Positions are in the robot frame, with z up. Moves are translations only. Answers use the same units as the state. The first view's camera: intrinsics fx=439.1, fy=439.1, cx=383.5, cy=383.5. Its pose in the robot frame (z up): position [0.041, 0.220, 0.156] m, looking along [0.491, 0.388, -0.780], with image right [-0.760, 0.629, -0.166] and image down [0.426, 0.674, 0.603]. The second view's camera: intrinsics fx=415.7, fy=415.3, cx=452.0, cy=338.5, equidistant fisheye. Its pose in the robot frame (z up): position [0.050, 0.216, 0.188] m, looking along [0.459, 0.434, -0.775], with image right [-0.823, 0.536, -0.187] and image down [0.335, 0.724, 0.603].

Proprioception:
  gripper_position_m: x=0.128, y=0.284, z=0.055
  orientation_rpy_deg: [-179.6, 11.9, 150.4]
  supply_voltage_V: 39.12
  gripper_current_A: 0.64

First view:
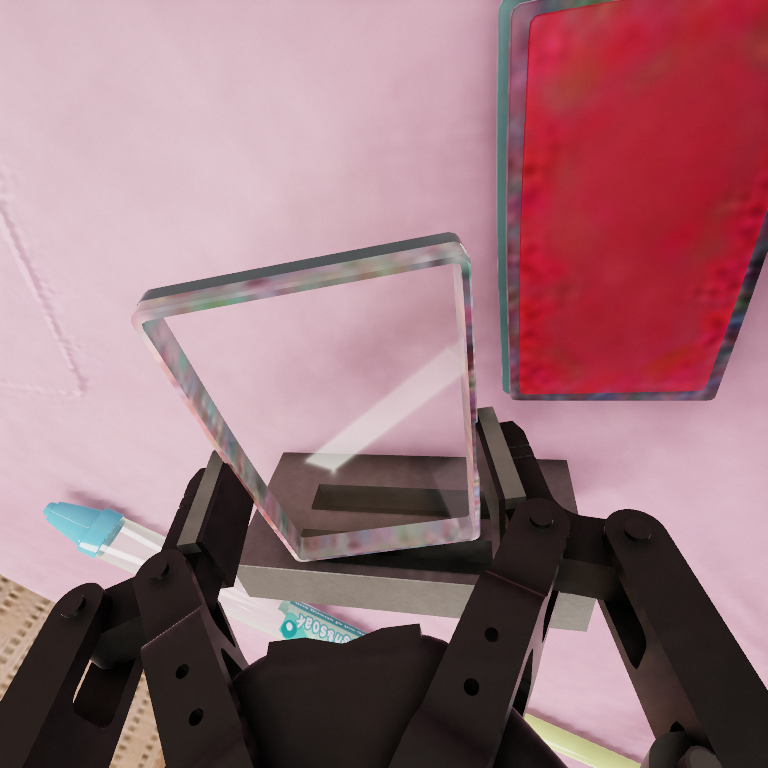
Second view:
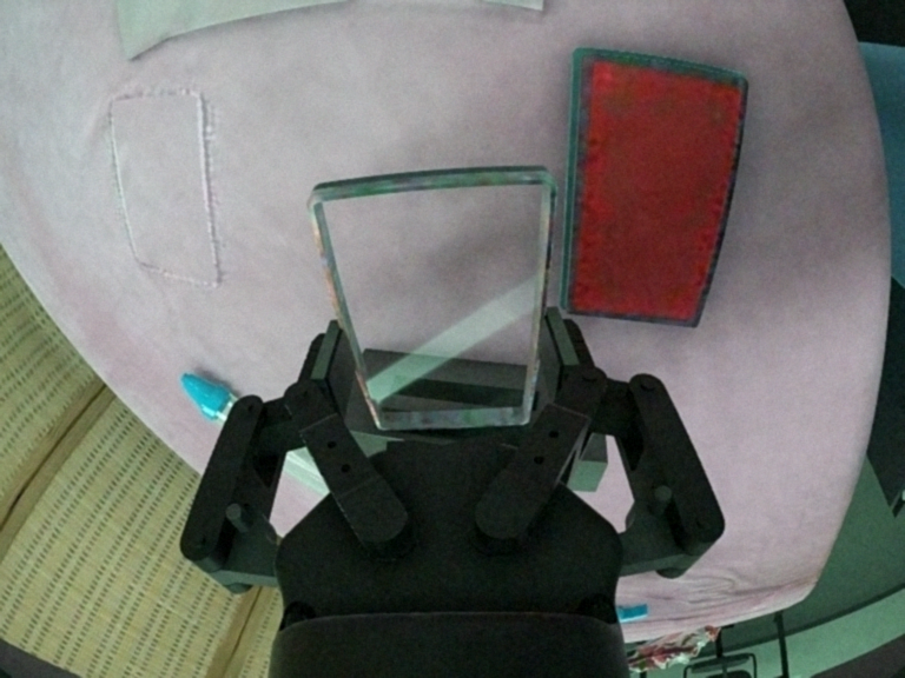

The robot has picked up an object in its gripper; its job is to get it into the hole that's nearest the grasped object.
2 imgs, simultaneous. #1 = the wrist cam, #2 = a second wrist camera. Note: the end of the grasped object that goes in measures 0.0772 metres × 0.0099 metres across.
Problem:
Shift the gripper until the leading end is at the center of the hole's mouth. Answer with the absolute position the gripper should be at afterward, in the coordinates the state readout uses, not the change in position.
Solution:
x=0.127, y=0.287, z=0.058
